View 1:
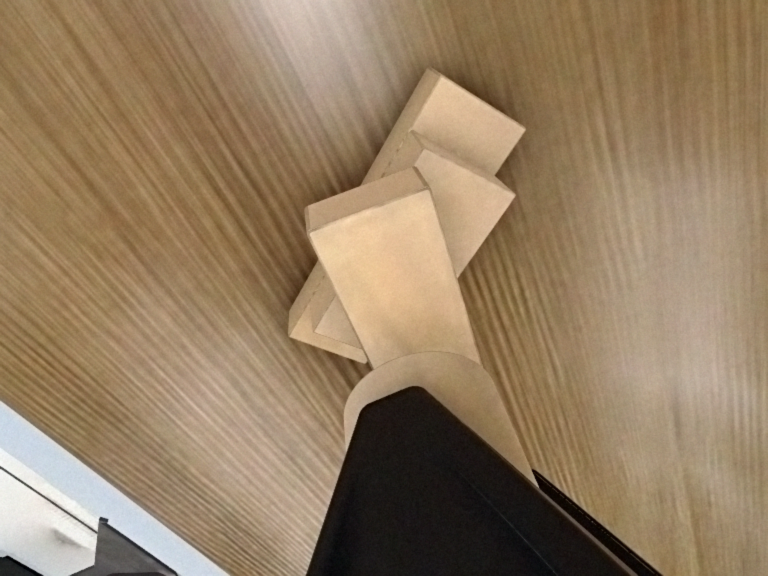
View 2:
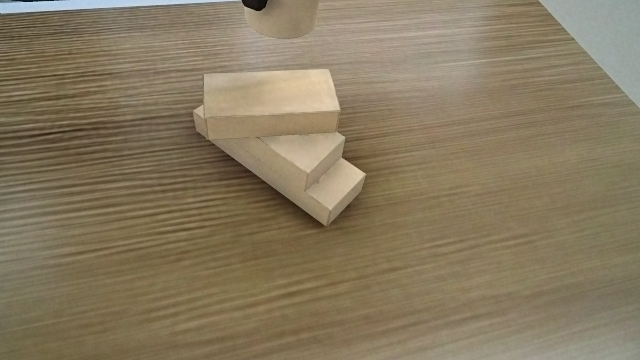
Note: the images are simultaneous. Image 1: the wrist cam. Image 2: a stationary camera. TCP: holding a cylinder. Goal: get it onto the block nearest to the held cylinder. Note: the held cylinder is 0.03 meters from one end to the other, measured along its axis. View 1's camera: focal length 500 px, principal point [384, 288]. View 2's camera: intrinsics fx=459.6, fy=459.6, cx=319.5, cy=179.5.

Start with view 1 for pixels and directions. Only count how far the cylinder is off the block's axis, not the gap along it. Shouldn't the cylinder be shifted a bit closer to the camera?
No
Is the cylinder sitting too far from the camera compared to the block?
No
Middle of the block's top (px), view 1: [406, 310]
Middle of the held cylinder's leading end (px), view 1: [420, 408]
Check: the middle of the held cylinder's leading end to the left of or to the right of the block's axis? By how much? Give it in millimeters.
Left, 3.8 mm
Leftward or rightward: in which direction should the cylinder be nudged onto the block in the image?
Rightward
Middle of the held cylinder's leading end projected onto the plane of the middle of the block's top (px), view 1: [389, 305]
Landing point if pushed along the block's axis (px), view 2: [278, 85]
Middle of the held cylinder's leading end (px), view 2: [281, 18]
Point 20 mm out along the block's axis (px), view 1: [424, 362]
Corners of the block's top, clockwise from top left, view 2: [202, 71], [330, 68], [342, 111], [203, 117]
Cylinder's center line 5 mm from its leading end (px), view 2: [281, 6]
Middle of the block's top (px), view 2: [271, 91]
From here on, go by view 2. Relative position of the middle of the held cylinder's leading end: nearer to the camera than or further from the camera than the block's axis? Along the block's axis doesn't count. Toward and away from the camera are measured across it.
Further
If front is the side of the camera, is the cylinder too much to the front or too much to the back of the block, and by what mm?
Too much to the back, 4.1 mm.
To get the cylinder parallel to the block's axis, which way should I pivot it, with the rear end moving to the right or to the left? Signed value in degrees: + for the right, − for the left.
0
